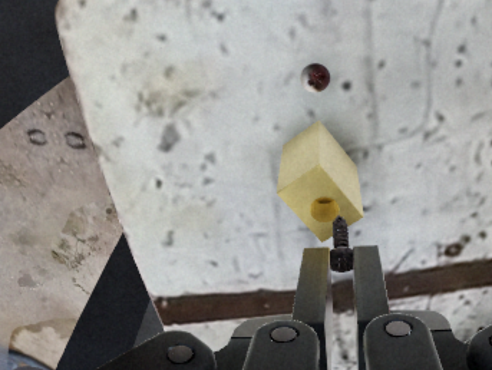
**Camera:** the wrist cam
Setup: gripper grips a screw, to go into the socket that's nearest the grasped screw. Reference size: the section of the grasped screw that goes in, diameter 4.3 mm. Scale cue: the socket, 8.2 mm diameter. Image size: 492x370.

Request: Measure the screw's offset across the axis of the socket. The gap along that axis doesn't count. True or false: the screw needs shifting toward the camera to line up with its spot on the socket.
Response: True
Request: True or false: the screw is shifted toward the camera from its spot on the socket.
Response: False
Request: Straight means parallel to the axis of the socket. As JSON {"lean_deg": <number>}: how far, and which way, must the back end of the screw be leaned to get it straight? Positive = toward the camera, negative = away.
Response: {"lean_deg": 17}
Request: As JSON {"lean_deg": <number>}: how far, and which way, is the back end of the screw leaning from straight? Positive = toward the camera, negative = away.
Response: {"lean_deg": -17}
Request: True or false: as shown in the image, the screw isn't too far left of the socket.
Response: True
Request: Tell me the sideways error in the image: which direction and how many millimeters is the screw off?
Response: Right, 4.0 mm
